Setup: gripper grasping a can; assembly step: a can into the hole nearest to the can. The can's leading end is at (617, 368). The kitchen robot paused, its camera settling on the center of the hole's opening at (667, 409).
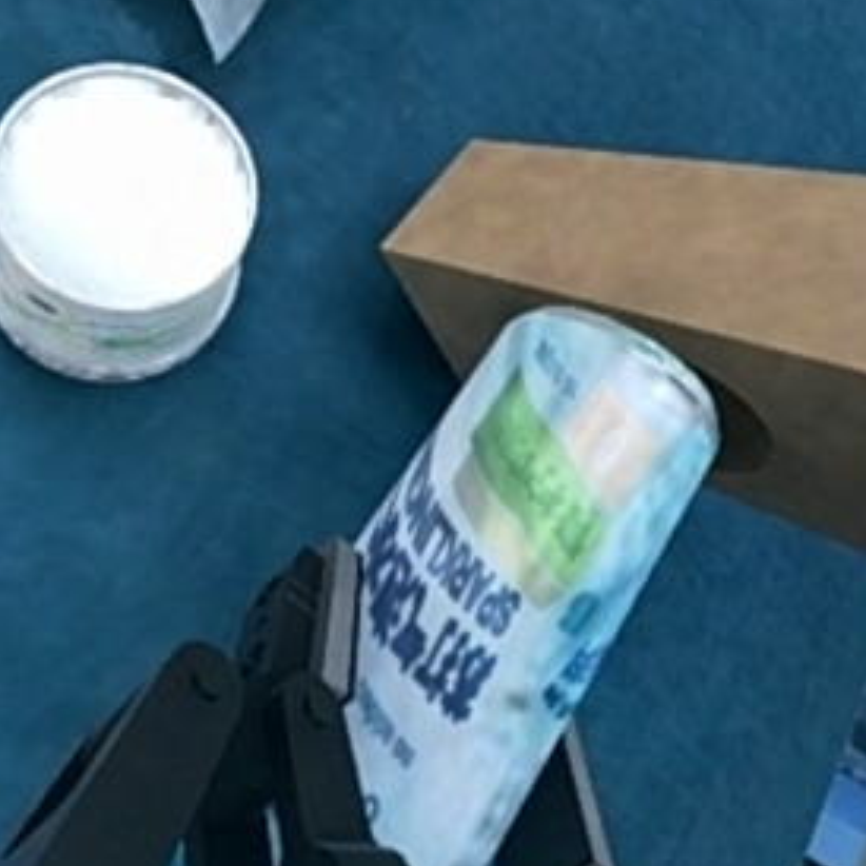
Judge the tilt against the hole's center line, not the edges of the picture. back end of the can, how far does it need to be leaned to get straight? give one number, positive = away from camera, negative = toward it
-6°

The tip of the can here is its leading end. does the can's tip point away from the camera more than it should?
no

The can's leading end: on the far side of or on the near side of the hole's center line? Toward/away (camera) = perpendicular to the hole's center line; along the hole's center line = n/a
near side

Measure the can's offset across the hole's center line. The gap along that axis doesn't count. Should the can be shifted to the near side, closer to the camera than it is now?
No

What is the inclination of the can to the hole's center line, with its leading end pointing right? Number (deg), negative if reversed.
0
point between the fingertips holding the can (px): (425, 656)
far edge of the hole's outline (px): (644, 442)
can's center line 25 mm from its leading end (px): (564, 453)
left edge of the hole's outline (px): (578, 358)
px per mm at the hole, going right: 3.9
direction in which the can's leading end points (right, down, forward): [0.58, -0.77, 0.28]
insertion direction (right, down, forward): [0.59, -0.72, 0.37]
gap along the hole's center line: 11.7 mm
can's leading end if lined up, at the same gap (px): (648, 443)
